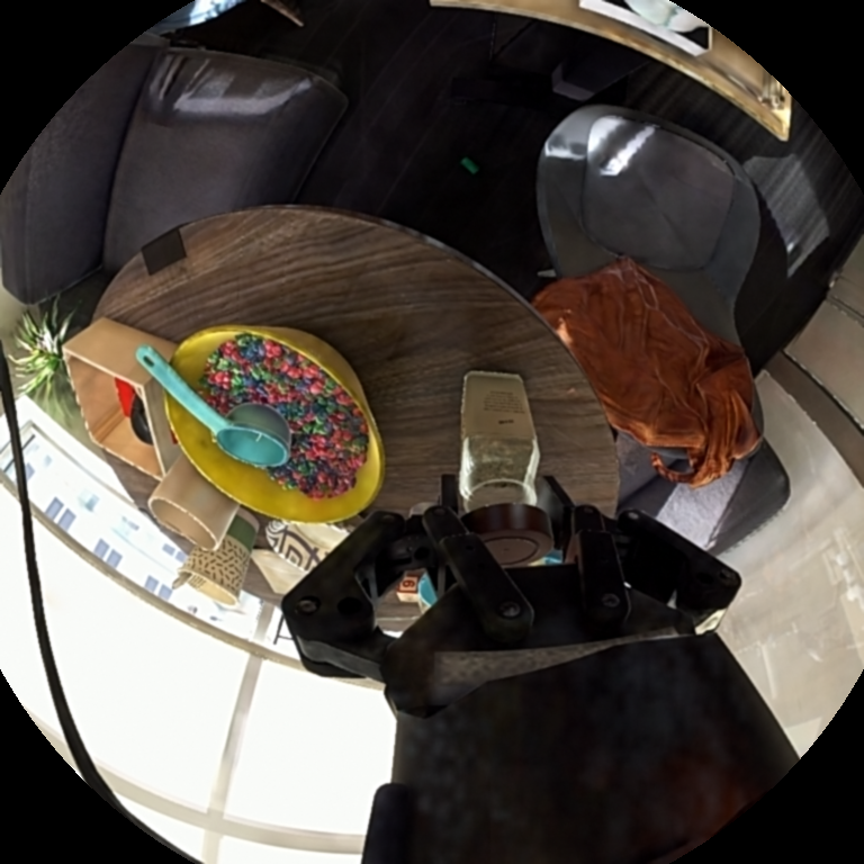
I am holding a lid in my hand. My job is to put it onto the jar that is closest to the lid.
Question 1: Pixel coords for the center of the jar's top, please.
(500, 503)
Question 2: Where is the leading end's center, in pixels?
(502, 528)
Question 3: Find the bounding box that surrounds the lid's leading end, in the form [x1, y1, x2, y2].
[453, 502, 549, 548]
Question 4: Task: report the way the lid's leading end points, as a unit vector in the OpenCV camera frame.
[0.04, -0.71, 0.70]
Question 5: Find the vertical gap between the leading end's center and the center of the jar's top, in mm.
22.6 mm
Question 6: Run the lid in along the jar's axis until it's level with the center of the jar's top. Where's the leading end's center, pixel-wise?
(499, 490)
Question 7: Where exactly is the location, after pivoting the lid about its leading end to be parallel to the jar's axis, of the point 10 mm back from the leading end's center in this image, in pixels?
(503, 546)
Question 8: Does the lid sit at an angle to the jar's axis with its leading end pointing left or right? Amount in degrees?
Left, 2°
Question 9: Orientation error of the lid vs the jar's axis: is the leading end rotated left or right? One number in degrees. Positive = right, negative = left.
-2
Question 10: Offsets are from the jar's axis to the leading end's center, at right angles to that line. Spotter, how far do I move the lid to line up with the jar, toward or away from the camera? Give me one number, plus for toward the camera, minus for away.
-10.2 mm
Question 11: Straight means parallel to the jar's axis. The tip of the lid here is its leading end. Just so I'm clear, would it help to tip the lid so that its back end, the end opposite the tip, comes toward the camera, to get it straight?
Yes
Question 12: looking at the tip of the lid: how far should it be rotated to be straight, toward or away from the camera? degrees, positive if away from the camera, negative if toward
+6°
